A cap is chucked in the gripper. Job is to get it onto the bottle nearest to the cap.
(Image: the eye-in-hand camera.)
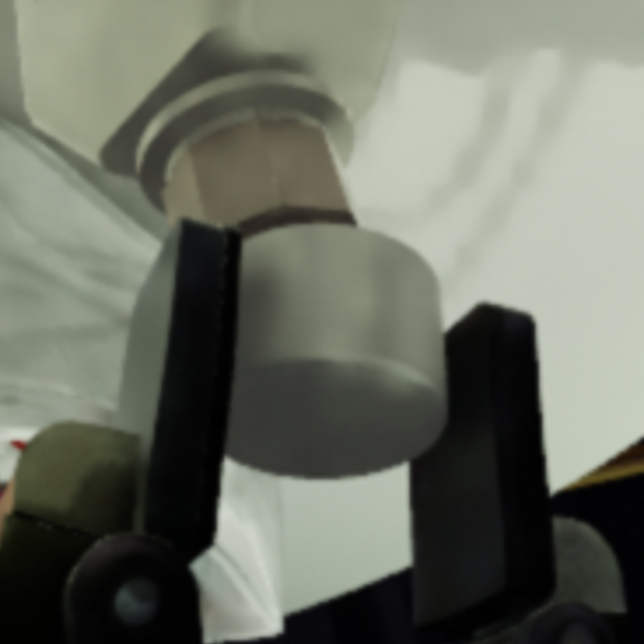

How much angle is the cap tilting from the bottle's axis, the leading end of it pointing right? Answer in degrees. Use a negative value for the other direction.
14

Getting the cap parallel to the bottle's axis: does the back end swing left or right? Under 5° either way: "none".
Right

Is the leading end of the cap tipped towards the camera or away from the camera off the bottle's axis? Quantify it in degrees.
Away, 8°

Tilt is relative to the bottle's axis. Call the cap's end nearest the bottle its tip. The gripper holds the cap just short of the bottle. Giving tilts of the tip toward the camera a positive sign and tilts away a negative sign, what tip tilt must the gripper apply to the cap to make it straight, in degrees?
+8°

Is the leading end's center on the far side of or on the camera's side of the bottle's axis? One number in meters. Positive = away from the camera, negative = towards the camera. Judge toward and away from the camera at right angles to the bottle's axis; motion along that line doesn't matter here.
0.001
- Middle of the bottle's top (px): (277, 265)
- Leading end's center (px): (321, 301)
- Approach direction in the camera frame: [-0.26, -0.85, 0.45]
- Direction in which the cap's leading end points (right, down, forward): [-0.01, -0.83, 0.56]
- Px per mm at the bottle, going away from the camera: 4.1
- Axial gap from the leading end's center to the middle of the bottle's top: 0.006 m
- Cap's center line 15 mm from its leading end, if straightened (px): (352, 406)
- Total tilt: 16°
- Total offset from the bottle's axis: 0.004 m
